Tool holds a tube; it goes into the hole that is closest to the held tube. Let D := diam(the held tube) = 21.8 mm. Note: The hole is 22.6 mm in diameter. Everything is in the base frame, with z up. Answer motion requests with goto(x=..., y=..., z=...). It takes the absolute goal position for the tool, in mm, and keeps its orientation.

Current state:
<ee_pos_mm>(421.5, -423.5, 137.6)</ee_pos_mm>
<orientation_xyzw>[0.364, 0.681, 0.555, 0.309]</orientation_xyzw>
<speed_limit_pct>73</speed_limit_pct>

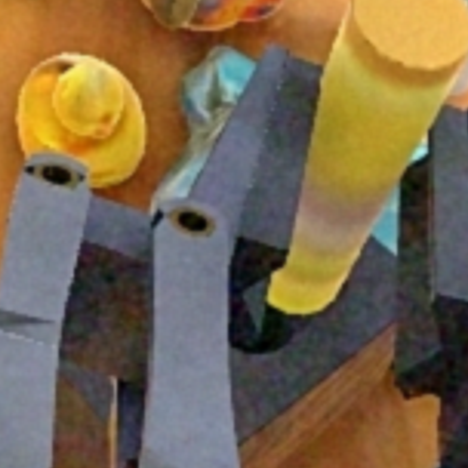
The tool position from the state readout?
(421.5, -423.5, 137.6)
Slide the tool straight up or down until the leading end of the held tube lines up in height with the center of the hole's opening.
goto(x=421.5, y=-423.5, z=119.8)
